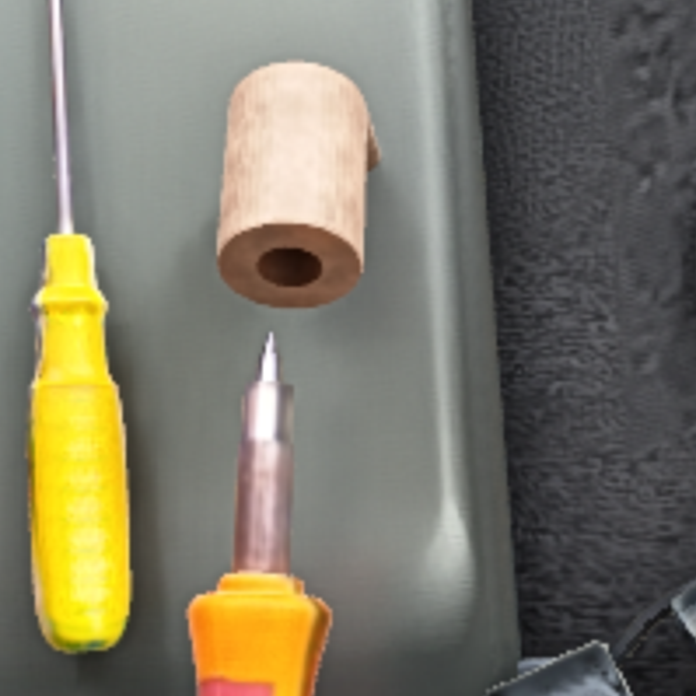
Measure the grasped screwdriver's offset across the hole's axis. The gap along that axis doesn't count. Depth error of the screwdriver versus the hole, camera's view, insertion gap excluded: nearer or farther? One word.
farther
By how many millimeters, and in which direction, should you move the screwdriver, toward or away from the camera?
5 mm toward the camera
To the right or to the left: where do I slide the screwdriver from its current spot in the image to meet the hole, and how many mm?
To the right, 2 mm
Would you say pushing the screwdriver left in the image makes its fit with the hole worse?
Yes
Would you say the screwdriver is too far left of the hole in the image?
Yes
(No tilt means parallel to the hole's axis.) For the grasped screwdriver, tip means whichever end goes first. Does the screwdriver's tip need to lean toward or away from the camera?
It needs to lean away from the camera.
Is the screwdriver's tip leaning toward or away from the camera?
It's leaning toward the camera.
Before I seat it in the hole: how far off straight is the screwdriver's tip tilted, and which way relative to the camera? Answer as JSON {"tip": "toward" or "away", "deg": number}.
{"tip": "toward", "deg": 18}
